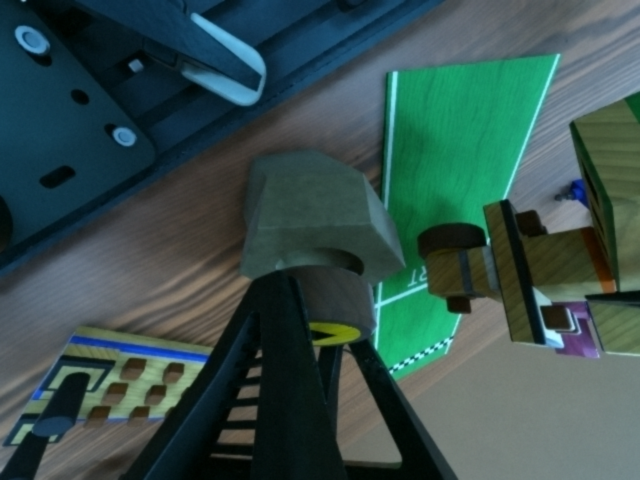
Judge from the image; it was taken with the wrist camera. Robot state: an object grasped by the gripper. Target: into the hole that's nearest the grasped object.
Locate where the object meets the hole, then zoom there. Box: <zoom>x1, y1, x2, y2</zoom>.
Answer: <zoom>130, 100, 430, 400</zoom>
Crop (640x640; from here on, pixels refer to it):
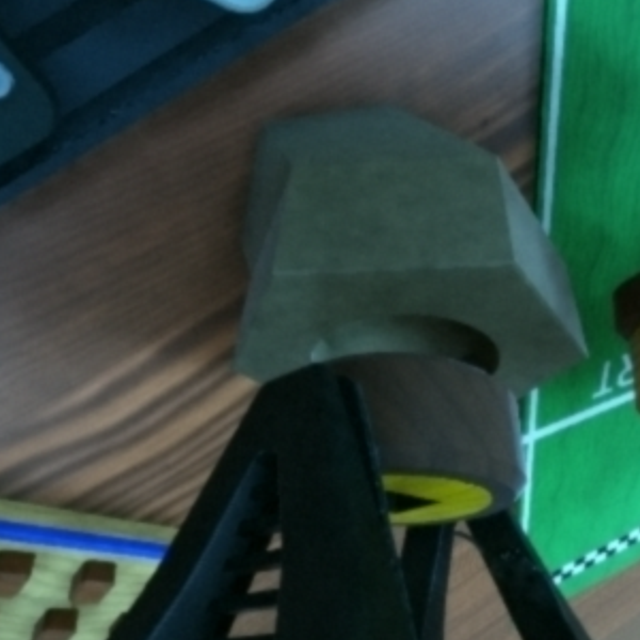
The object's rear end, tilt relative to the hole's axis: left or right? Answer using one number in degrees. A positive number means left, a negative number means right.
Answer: 0
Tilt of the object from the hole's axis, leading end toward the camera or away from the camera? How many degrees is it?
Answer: 0°
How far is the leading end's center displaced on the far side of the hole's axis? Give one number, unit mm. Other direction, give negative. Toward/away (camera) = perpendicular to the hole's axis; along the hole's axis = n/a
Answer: -24.2
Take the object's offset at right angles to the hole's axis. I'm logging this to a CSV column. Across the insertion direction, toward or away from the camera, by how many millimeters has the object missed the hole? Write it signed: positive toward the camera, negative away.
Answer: 24.2
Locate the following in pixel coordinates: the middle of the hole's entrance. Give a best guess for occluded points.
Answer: [405, 365]
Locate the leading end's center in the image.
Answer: [393, 404]
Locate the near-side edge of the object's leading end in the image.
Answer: [391, 347]
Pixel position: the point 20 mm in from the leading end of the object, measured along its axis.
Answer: [392, 502]
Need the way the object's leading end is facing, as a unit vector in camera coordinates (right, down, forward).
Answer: [-0.01, -0.82, 0.58]
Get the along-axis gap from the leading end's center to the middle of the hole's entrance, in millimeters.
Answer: 21.8 mm
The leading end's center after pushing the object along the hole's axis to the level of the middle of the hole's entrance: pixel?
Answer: [394, 319]
